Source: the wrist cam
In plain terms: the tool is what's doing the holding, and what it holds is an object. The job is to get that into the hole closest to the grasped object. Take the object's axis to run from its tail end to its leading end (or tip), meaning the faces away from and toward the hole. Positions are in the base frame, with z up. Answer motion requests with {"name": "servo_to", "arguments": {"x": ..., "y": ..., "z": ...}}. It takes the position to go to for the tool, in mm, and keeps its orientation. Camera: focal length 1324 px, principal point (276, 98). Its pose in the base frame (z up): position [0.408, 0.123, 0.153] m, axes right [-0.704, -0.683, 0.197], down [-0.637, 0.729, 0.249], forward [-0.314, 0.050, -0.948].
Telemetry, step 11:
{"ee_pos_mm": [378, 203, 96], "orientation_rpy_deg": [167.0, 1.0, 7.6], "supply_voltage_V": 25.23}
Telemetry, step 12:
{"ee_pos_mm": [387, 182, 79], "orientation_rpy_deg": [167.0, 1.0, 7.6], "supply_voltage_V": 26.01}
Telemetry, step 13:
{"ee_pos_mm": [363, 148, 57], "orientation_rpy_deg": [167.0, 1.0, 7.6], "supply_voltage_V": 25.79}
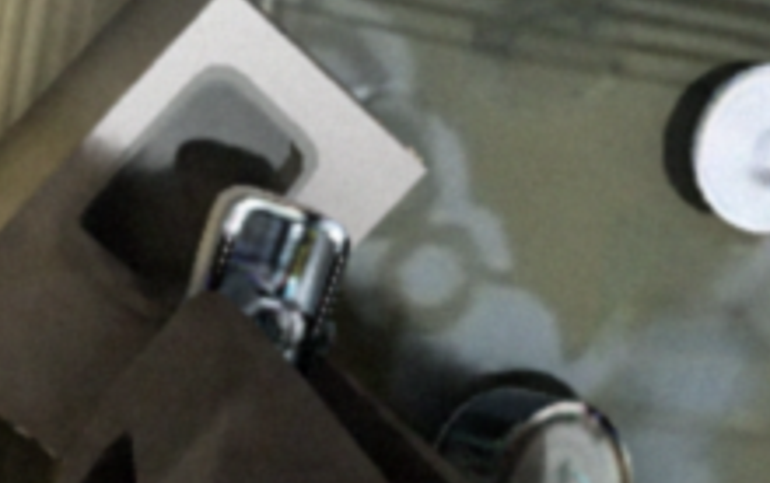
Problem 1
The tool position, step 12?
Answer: [387, 182, 79]
